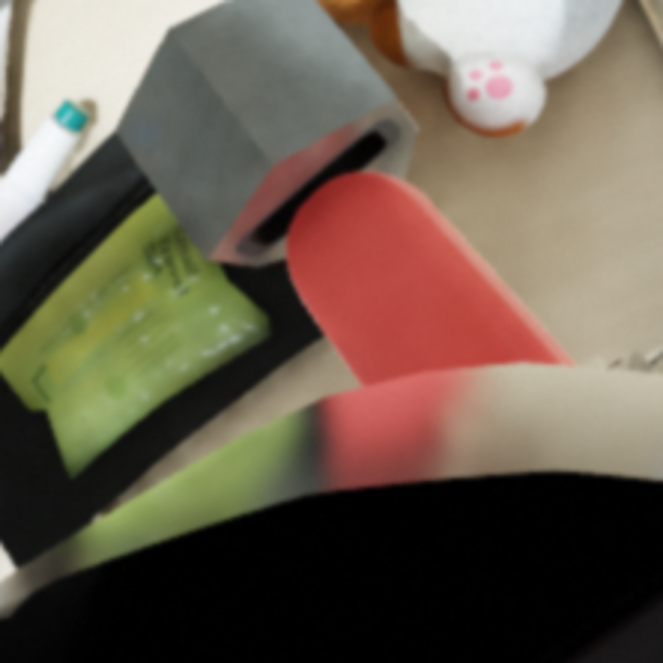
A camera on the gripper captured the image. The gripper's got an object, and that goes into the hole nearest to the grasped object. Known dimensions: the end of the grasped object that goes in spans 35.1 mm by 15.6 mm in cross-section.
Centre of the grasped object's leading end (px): [320, 195]
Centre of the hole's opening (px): [318, 189]
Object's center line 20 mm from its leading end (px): [373, 262]
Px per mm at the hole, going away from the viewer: 1.4
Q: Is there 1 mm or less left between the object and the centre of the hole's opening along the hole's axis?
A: Yes
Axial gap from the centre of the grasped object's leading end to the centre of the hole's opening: 1 mm
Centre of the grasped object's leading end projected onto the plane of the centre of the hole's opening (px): [319, 193]
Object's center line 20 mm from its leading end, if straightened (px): [373, 263]
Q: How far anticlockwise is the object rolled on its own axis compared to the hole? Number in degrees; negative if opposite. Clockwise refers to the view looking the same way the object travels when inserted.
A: 15
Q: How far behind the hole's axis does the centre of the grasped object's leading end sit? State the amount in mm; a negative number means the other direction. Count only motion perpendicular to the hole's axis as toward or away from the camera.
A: 2
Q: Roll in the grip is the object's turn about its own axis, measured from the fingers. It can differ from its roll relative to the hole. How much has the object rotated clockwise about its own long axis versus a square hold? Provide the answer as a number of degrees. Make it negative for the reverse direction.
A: -14
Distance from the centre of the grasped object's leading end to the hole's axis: 3 mm
